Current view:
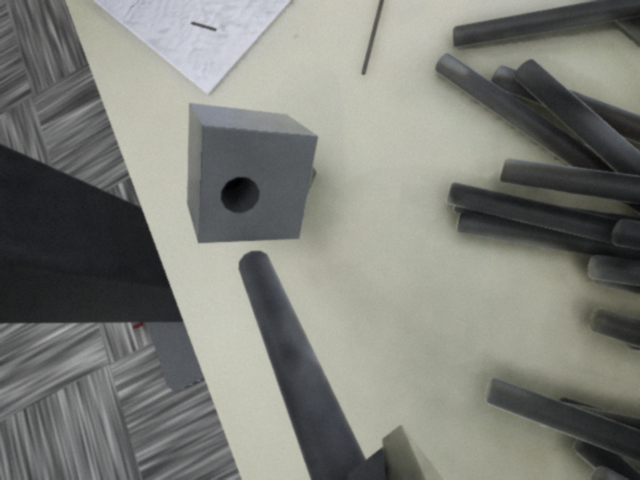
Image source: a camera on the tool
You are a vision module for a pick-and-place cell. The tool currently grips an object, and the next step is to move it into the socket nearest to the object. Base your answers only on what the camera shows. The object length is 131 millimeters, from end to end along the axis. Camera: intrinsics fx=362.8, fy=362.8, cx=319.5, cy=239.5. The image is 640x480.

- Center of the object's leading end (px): (253, 261)
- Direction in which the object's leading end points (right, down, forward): [-0.37, -0.50, 0.78]
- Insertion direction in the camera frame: [-0.40, -0.50, 0.77]
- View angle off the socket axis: 27°
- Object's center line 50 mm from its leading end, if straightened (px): (307, 374)
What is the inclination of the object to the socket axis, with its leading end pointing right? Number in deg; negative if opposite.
2
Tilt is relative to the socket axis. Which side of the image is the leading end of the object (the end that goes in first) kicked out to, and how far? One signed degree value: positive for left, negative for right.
-2°
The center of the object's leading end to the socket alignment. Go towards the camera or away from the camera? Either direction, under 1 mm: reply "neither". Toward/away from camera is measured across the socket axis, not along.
Towards
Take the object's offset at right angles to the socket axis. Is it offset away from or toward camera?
Away
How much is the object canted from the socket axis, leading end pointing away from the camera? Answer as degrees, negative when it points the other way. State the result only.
1
